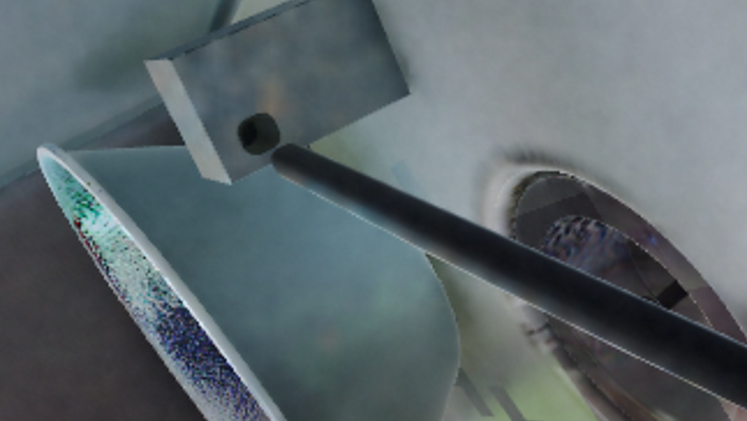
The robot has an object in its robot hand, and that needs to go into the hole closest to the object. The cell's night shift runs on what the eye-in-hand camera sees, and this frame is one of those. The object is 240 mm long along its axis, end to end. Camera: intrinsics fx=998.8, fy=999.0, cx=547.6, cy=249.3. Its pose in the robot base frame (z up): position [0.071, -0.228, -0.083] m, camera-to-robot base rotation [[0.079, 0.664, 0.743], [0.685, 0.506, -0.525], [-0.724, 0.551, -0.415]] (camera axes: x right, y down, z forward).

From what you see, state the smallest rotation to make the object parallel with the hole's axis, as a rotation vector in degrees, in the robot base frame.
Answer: [-3, -1, 5]

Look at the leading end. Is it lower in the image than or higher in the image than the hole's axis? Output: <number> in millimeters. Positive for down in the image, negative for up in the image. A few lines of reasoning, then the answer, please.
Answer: Leading end at (286, 158), hole at (259, 133)
Gap along the axis ≈ 27.9 mm
Pushed straight in, it lands at (250, 152)
Its miss has a component of 19.8 px down in the image
Scale that way ≈ 3.69 px/mm
Offset = 19.8 / 3.69 = 5.4 mm
So: 5.4

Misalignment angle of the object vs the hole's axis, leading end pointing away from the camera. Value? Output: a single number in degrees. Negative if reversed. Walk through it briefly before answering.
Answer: Leading end at (286, 158)
50 mm back along its center line: (371, 198)
If it were straight, that would be at (371, 172)
The difference has a component of 3.5 px away from the camera
At about 4.43 px/mm, that's 3.5 / 4.43 = 0.8 mm
Its tail end leans asin(0.8 / 50) = 1° that way, so its leading end points toward the camera
So: -1

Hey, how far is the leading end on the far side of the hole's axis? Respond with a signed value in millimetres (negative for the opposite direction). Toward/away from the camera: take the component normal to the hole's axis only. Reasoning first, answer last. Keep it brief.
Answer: Leading end at (286, 158), hole at (259, 133)
Gap along the axis ≈ 27.9 mm
Pushed straight in, it lands at (250, 152)
Its miss has a component of 6.9 px toward the camera
Scale that way ≈ 3.65 px/mm
Offset = 6.9 / 3.65 = 1.9 mm
So: -1.9

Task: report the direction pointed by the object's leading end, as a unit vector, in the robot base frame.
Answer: [0.39, -0.92, -0.05]

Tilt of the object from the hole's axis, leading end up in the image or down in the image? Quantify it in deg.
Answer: 6° up

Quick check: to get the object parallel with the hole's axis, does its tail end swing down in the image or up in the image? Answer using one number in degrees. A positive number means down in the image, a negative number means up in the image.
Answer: -6

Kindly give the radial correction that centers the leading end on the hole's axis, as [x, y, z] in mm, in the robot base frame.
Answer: [-2.7, -1.4, -4.8]

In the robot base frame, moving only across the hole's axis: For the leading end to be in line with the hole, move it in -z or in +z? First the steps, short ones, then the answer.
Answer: Move down in the image ≈ -5.4 mm, along [0.69, 0.37, 0.62]
Move away from the camera ≈ 1.9 mm, along [0.54, 0.29, -0.79]
z: -5.4 × 0.62 + 1.9 × -0.79 = -4.8 mm
So: -z

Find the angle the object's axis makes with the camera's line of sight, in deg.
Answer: 22
